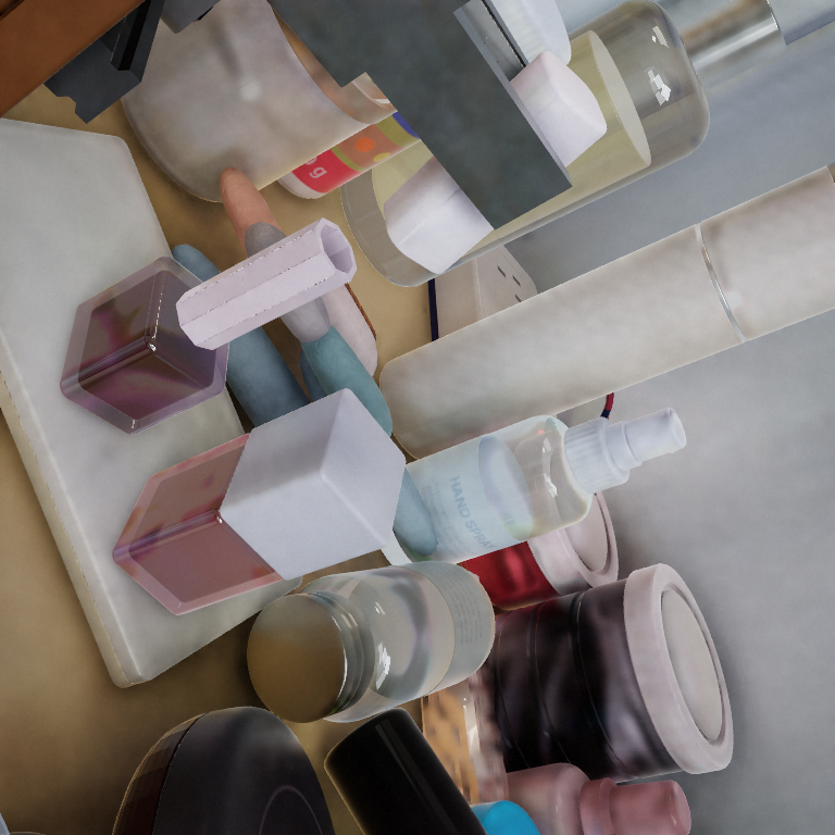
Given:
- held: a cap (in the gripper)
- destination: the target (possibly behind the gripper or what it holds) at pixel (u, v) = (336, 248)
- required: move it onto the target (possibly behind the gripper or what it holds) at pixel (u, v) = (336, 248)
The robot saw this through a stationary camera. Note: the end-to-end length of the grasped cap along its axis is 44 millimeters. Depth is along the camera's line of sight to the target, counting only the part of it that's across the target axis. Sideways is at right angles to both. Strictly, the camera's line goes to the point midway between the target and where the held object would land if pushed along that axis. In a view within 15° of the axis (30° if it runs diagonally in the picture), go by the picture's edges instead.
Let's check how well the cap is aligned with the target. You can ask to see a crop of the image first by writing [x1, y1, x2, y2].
[270, 0, 730, 460]
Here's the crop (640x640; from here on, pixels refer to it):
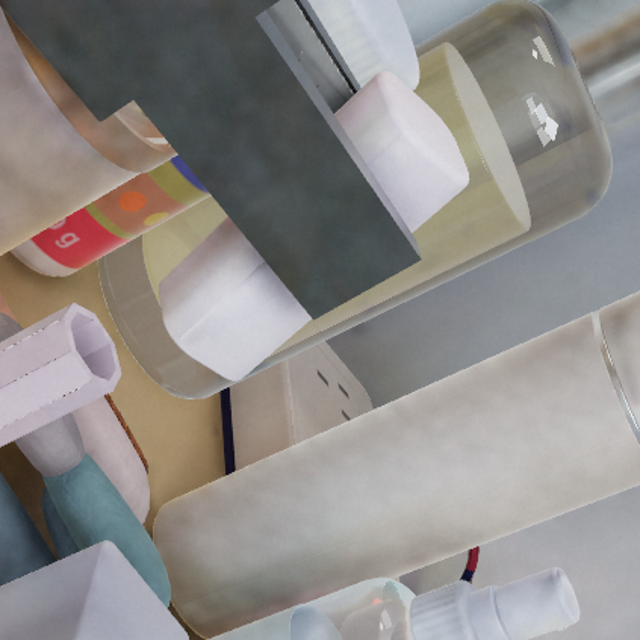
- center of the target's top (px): (93, 346)
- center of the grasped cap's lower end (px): (200, 330)
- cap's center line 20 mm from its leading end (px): (297, 242)
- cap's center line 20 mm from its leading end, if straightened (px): (318, 270)
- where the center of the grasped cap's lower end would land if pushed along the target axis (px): (111, 376)
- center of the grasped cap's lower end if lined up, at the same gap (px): (182, 299)
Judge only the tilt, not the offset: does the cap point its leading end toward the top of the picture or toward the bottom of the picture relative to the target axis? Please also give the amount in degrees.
down, 14°
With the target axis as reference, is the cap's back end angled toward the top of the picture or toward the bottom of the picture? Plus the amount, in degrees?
up, 14°
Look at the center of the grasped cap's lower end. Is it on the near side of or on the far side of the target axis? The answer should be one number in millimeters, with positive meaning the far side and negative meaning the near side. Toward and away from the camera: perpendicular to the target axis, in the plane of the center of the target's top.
1
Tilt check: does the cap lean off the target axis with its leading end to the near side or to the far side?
far side
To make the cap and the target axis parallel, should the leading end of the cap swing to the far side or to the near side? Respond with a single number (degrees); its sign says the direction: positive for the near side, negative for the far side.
4
